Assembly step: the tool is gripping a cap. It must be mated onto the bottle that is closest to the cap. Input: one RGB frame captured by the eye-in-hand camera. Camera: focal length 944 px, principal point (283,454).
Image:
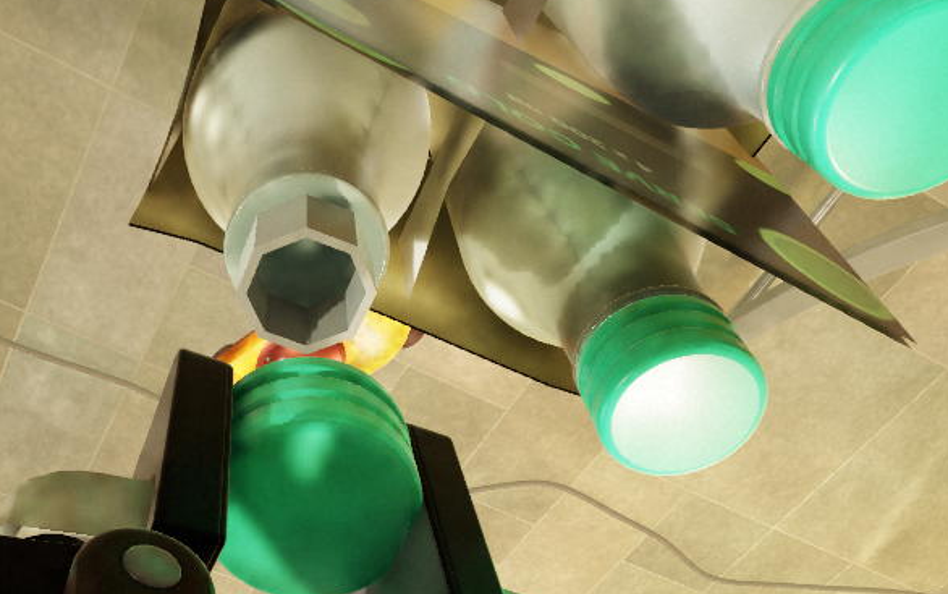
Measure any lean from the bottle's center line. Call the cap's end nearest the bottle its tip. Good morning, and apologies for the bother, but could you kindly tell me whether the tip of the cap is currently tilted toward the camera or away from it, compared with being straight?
Away

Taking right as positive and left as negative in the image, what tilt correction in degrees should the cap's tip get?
2°

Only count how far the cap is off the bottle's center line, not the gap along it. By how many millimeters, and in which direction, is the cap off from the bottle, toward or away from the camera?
7.0 mm away from the camera

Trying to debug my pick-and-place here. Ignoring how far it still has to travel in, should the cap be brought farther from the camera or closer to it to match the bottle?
Closer

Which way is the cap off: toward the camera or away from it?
Away from the camera, 7.0 mm.
